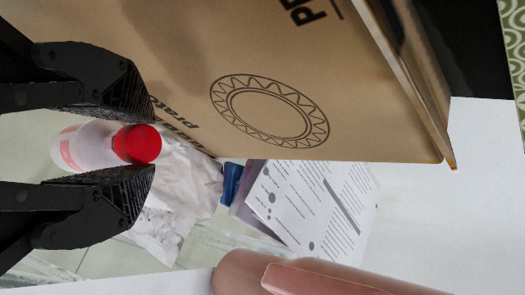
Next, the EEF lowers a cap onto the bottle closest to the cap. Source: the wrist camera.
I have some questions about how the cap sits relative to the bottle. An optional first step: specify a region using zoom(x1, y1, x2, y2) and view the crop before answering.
zoom(90, 110, 190, 210)
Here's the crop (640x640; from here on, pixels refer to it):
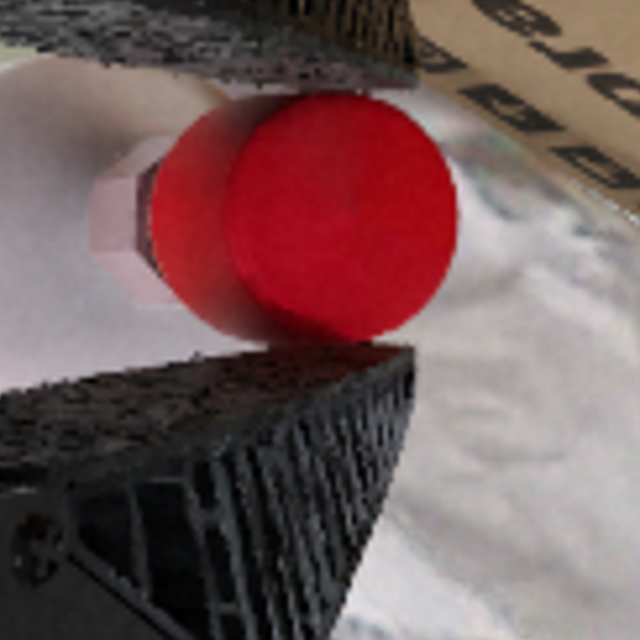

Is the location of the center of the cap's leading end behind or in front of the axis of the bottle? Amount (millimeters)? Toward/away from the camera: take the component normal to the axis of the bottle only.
3 mm in front

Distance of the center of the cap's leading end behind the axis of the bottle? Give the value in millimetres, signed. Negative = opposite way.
-3

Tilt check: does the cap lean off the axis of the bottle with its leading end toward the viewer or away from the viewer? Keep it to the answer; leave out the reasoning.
Toward

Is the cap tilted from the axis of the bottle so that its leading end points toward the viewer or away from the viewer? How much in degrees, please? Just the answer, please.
3.7° toward

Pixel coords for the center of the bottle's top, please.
(225, 218)

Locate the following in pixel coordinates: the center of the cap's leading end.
(268, 219)

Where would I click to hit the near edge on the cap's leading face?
(143, 229)

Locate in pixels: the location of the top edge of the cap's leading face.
(257, 94)

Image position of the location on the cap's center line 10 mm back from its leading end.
(323, 218)

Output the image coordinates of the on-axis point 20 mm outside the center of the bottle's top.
(314, 211)

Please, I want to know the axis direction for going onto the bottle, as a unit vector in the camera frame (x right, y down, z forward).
[-0.73, 0.03, 0.68]

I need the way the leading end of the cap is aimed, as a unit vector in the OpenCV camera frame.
[-0.77, 0.01, 0.63]

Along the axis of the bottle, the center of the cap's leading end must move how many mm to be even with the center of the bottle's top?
17 mm

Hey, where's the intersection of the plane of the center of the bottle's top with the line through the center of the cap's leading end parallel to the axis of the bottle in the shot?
(193, 225)

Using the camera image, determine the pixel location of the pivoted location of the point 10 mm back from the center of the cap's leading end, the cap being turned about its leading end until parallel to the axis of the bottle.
(316, 216)
